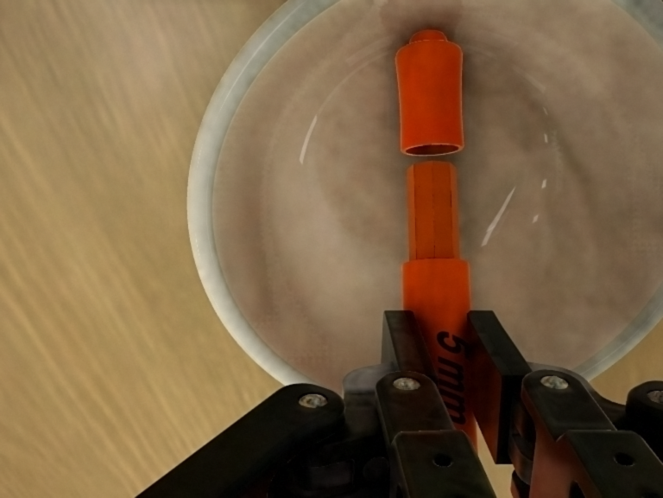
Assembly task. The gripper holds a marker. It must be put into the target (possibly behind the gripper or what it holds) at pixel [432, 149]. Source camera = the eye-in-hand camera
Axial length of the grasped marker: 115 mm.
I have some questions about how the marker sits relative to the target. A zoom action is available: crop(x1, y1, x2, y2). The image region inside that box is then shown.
crop(290, 80, 550, 340)
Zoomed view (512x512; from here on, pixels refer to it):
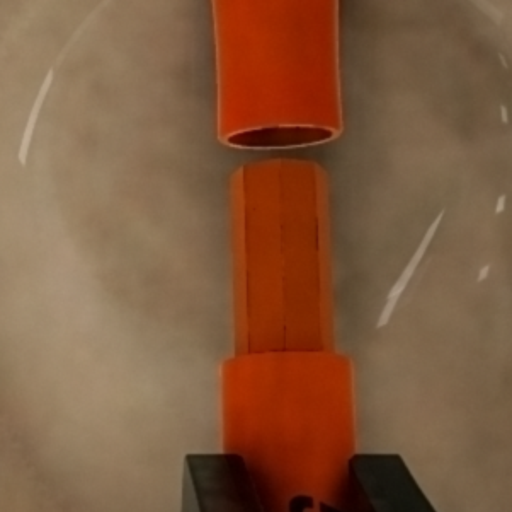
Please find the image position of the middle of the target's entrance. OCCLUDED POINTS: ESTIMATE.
[279, 137]
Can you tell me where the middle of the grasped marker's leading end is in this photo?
[278, 174]
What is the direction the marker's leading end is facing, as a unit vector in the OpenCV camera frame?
[0.00, -0.98, 0.22]
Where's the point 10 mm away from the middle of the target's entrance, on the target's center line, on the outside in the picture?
[282, 207]
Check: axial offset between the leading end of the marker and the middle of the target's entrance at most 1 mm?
no
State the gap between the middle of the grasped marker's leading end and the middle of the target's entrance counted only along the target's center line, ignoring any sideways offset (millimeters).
6 mm
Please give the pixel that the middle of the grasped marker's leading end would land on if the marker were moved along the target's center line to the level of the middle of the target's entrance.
[277, 134]
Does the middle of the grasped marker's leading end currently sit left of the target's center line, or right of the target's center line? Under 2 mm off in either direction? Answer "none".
none
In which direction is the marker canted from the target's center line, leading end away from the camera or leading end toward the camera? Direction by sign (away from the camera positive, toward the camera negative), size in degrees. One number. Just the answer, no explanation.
10
